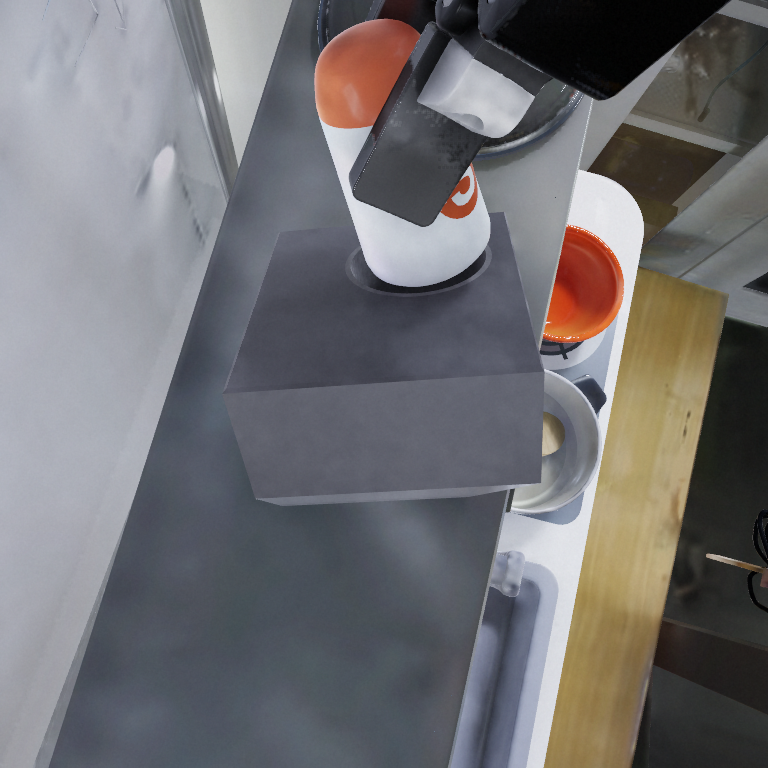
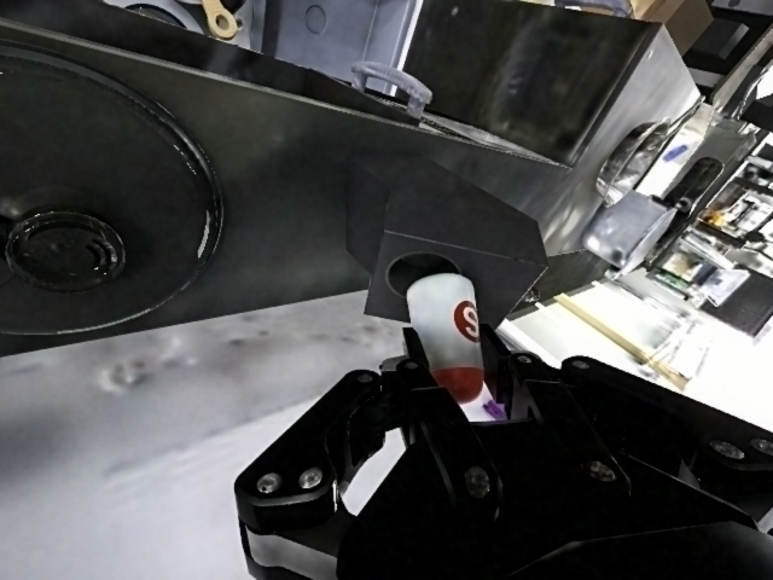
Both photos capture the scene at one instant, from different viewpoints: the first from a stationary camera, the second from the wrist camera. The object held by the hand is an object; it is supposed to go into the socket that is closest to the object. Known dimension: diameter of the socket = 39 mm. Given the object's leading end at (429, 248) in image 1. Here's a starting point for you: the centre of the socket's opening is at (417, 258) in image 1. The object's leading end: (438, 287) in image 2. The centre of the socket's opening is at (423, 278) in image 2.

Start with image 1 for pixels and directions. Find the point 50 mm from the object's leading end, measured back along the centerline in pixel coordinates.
(373, 76)
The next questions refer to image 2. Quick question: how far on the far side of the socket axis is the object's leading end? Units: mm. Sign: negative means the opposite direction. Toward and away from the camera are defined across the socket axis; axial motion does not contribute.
-1.7
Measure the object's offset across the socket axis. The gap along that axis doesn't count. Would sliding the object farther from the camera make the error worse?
No
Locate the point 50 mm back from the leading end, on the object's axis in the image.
(453, 382)
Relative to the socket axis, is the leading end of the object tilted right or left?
left
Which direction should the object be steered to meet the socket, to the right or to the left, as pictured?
It should be steered to the left.
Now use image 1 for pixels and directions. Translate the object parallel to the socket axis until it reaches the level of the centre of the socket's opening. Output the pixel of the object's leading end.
(431, 270)
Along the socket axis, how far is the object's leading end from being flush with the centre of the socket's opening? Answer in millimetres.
6.9 mm
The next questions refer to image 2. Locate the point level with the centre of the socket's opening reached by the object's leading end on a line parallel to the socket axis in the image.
(438, 277)
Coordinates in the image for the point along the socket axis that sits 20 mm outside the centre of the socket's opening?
(421, 308)
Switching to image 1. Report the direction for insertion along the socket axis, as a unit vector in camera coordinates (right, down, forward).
[0.11, 0.79, 0.60]
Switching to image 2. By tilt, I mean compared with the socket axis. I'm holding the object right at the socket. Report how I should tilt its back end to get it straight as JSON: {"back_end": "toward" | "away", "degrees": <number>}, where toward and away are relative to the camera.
{"back_end": "toward", "degrees": 13}
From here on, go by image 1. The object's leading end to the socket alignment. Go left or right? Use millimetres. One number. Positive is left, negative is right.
3.6
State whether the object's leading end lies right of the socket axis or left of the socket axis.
right
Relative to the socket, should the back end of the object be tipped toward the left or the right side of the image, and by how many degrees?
Toward the right side, 11 degrees
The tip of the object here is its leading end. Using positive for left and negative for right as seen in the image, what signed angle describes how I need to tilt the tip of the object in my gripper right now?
11°
